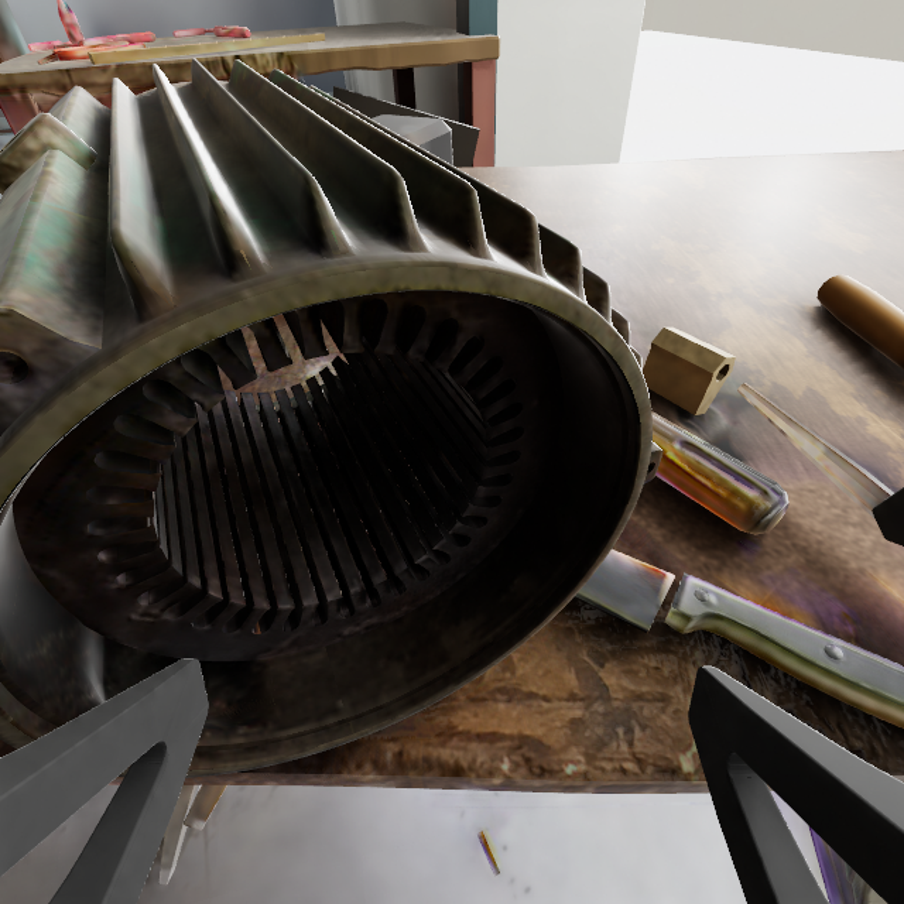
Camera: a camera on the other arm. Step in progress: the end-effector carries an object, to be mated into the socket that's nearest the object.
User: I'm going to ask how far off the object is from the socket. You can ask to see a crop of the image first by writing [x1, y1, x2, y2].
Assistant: [640, 280, 790, 430]
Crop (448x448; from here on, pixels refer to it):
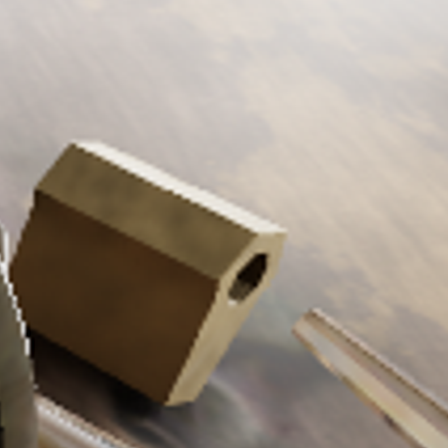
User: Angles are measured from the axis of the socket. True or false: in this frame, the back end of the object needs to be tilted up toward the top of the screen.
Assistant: True
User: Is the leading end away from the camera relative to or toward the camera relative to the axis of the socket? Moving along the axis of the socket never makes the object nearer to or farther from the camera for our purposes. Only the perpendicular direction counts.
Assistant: toward
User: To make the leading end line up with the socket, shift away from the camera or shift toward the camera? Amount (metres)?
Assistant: 0.009 m away
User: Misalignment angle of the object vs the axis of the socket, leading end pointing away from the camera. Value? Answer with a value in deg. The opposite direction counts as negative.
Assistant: 8
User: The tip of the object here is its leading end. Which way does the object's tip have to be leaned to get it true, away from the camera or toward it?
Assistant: Toward
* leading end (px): (305, 322)
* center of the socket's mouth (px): (248, 279)
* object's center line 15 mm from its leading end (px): (367, 373)
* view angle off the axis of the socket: 68°
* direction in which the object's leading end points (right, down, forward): [-0.36, -0.68, 0.64]
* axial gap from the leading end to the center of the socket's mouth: 0.017 m
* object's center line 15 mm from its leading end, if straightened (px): (383, 361)
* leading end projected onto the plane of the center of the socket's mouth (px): (224, 280)
